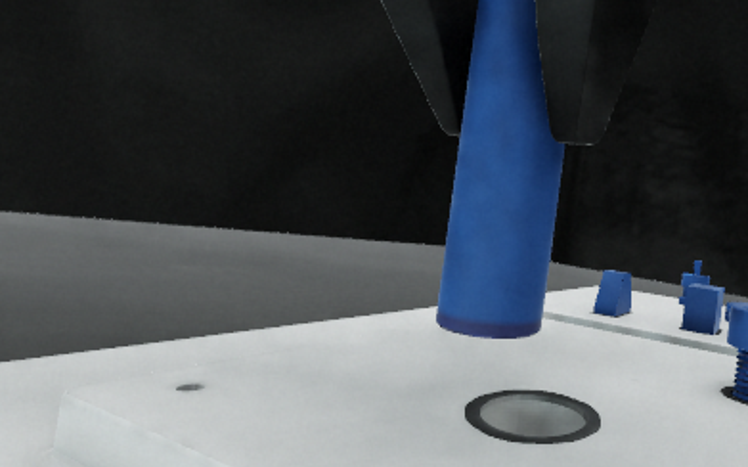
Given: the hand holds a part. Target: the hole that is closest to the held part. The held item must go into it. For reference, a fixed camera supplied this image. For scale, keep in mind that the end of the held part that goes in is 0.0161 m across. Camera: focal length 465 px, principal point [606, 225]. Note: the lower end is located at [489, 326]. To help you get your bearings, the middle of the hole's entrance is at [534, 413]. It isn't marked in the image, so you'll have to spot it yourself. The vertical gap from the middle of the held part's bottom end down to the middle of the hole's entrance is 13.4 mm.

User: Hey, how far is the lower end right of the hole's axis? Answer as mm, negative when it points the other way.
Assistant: -8.8
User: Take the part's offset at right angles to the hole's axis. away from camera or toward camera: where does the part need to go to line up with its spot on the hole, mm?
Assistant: away from camera, 1.4 mm
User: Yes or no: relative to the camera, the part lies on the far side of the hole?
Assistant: No
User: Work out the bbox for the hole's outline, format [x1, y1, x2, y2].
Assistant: [479, 394, 587, 436]
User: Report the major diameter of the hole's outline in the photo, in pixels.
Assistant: 108
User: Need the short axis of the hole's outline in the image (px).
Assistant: 41
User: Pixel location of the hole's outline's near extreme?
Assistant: [534, 436]
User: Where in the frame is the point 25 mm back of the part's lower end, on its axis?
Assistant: [510, 168]
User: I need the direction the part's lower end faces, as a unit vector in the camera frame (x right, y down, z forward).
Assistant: [-0.13, 0.99, -0.02]
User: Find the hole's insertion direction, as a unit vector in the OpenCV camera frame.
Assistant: [-0.13, 0.99, -0.03]
